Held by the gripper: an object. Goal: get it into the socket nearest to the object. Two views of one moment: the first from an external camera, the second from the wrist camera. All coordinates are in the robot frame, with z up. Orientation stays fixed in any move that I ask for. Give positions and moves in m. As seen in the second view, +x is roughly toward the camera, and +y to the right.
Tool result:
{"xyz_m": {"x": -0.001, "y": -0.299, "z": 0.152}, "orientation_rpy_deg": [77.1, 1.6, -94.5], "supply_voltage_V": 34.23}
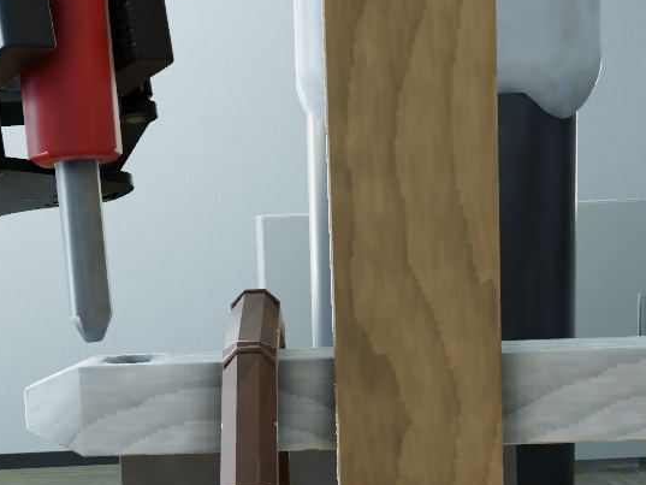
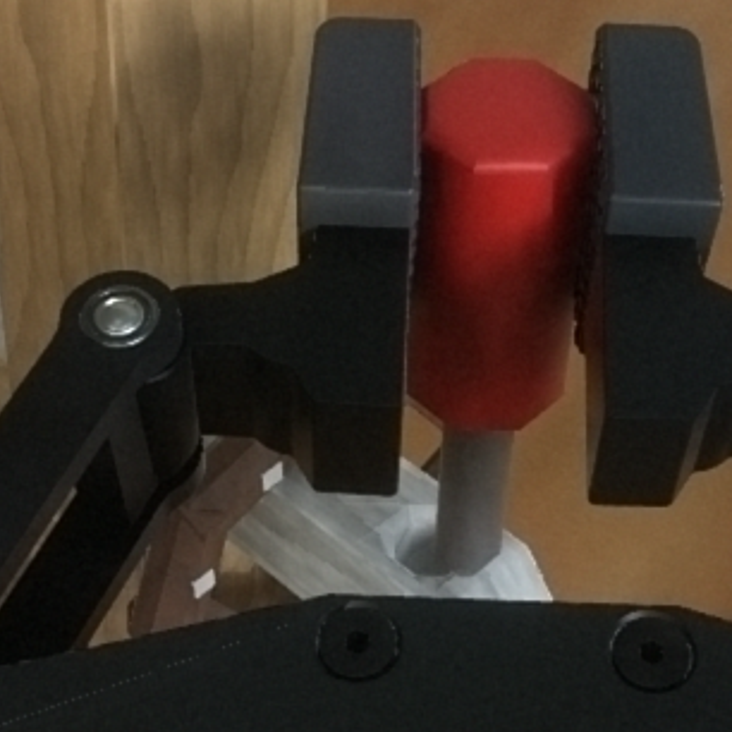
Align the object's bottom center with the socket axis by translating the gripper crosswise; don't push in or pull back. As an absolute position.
{"x": -0.007, "y": -0.302, "z": 0.152}
